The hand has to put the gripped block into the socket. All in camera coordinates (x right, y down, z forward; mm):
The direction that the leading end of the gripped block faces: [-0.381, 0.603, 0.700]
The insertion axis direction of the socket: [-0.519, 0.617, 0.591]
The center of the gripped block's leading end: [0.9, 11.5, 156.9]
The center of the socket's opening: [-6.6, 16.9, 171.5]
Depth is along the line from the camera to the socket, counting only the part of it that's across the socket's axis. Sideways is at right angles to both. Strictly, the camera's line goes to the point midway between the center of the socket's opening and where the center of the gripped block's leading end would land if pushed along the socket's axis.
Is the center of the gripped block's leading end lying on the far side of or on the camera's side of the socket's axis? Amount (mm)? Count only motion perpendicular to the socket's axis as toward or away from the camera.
6 mm to the camera's side
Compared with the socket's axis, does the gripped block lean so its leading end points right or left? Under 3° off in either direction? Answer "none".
right
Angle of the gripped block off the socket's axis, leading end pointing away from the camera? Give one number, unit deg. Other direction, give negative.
9
